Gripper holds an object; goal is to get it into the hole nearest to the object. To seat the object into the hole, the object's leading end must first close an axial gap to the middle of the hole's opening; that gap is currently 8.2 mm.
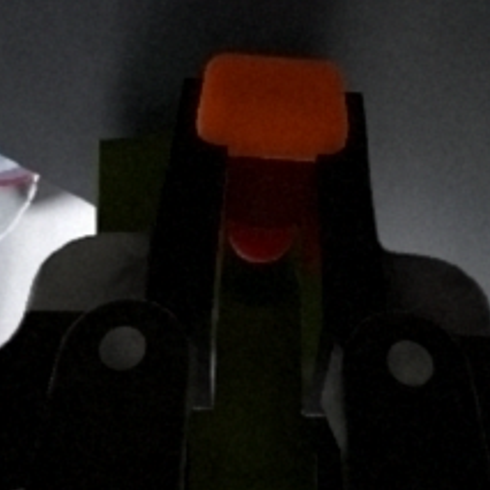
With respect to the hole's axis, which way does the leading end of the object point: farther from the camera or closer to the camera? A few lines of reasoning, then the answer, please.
If it were straight, the object would be seen about 23° from end-on
It's seen about 45° from end-on
Its rear end leans 45 - 23 = 22° farther from the camera, so its leading end points closer to the camera
So: closer
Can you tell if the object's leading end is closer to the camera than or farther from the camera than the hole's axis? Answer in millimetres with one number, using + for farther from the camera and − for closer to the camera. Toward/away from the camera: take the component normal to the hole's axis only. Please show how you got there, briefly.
Leading end at [258, 252], hole at [260, 256]
Gap along the axis ≈ 8.2 mm
Pushed straight in, it lands at [256, 272]
Its miss has a component of 16.8 px closer to the camera
Scale that way ≈ 5.76 px/mm
Offset = 16.8 / 5.76 = 2.9 mm
So: -2.9
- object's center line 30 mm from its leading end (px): [275, 87]
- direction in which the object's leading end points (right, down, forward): [-0.09, 0.82, 0.57]
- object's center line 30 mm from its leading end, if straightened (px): [269, 152]
